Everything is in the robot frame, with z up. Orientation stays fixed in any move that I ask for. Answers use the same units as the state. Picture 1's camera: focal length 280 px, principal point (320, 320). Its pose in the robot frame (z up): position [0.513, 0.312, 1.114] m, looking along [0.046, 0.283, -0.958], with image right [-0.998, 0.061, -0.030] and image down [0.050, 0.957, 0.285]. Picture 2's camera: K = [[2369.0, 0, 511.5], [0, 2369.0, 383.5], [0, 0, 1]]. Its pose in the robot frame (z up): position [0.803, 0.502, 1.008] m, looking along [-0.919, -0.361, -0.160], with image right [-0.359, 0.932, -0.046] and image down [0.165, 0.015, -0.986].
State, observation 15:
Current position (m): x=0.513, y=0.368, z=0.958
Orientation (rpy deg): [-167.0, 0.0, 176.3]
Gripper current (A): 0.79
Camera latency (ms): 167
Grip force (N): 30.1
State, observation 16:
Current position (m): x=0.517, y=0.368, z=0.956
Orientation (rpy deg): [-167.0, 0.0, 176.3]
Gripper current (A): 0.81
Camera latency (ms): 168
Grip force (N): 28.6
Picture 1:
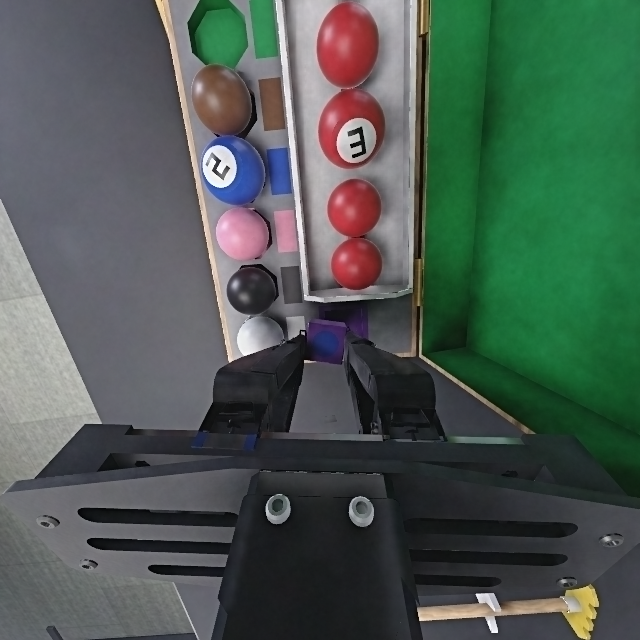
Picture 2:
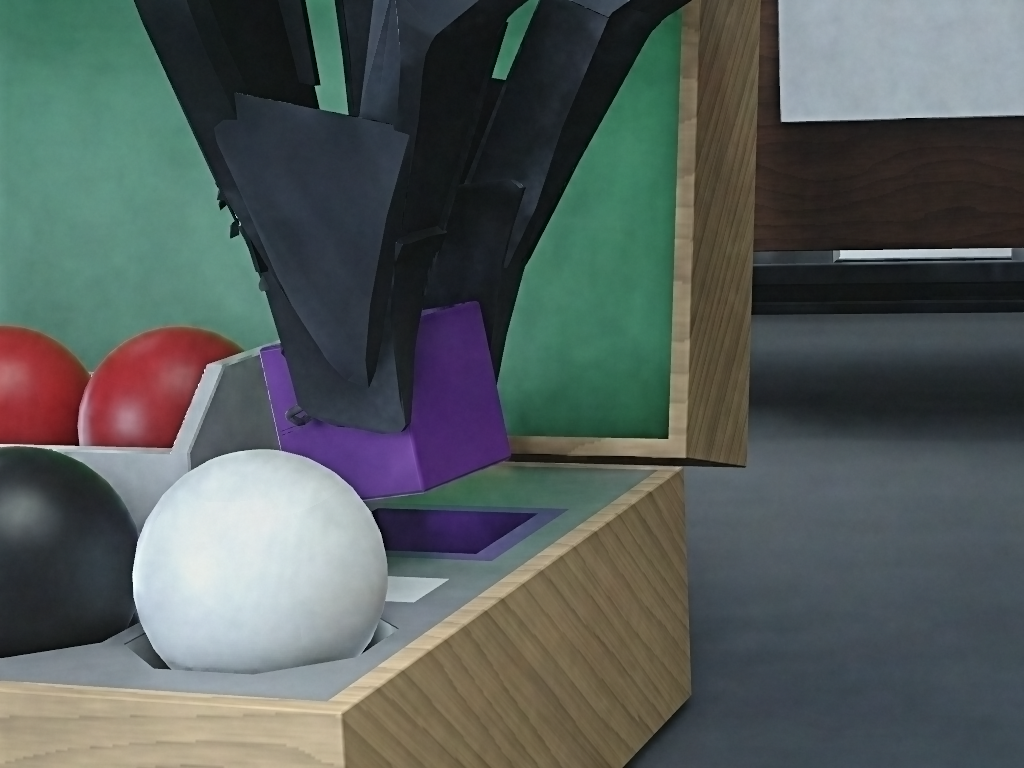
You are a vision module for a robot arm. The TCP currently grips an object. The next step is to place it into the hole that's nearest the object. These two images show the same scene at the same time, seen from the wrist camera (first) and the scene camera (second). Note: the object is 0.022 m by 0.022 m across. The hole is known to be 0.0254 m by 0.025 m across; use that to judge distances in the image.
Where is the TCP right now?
x=0.517, y=0.368, z=0.956

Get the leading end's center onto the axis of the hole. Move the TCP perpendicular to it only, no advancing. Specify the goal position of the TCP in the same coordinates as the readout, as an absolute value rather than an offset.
x=0.505, y=0.365, z=0.956

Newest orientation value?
[-167.0, 0.0, 176.3]

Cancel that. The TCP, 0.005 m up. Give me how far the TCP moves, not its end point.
x=0.000, y=0.000, z=0.005
